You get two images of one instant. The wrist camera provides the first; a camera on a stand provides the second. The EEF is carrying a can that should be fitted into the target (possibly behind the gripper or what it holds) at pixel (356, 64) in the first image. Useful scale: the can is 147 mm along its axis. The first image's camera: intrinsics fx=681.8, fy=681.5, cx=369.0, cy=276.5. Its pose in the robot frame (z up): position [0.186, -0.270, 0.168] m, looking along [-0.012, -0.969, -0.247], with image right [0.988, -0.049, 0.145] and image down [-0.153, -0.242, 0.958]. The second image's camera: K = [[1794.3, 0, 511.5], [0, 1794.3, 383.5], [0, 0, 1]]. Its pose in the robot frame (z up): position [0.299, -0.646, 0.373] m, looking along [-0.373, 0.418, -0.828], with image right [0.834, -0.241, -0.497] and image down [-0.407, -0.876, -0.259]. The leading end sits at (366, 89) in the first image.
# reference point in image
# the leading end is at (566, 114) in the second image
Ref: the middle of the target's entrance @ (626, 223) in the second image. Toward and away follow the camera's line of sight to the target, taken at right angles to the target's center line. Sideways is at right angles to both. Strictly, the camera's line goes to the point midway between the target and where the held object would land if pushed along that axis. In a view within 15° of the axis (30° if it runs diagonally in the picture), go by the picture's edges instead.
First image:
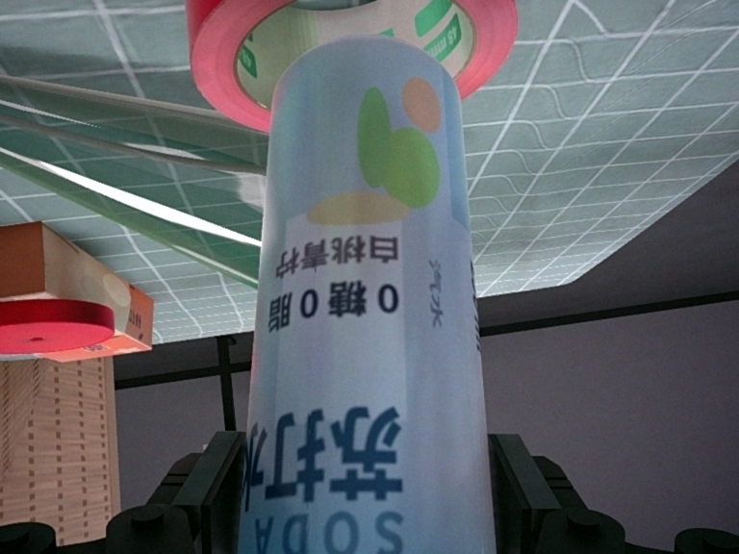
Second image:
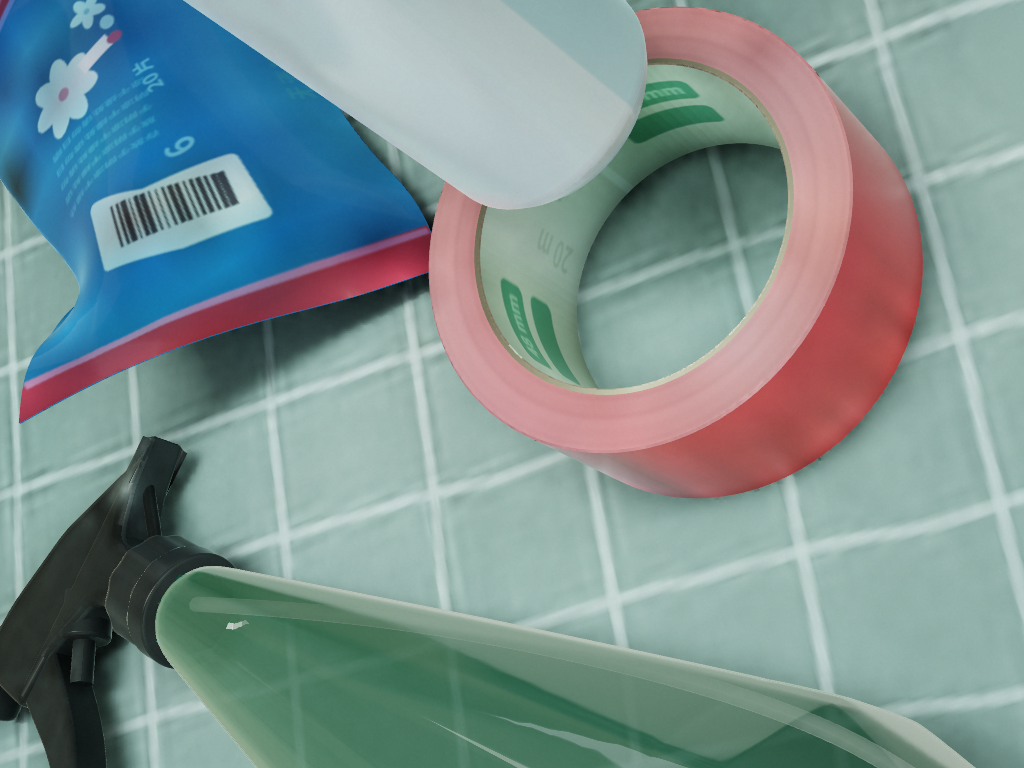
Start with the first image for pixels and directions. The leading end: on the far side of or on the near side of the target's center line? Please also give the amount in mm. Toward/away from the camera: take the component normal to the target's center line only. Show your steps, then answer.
The first image: leading end at (366, 89), target at (356, 64)
The second image: leading end at (566, 114), target at (626, 223)
Let g be the gap along the axis, d the offset away from the first image's camera, and s the offset to the right in the first image
s ≈ 1.7 mm
In the first image it looks 7.2 mm out along the axis: 0.85 g + 0.52 d = 7.2
In the second image it looks 23.8 mm out along the axis: 0.56 g - 0.73 d - 0.4 s = 23.8
Solving: g = 19.7 mm, d = -18.4 mm
Answer: 18.4 mm to the near side
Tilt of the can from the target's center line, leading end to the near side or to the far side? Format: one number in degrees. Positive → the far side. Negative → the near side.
12
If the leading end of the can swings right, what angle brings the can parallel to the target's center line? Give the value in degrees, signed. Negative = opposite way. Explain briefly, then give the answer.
Leading end at (366, 89)
50 mm back along its center line: (366, 246)
If it were straight, that would be at (394, 259)
The difference has a component of 24.5 px left
At about 3.93 px/mm, that's 24.5 / 3.93 = 6.2 mm
Its back end leans asin(6.2 / 50) = 7° that way, so its leading end points right
Answer: -7
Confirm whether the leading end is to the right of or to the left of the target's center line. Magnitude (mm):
1.7 mm right
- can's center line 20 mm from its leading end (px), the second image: (504, 67)
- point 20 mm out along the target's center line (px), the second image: (583, 190)
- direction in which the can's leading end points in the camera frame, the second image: [0.64, 0.38, 0.67]
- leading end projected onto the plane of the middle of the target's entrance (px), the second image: (608, 149)
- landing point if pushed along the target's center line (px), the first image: (356, 28)
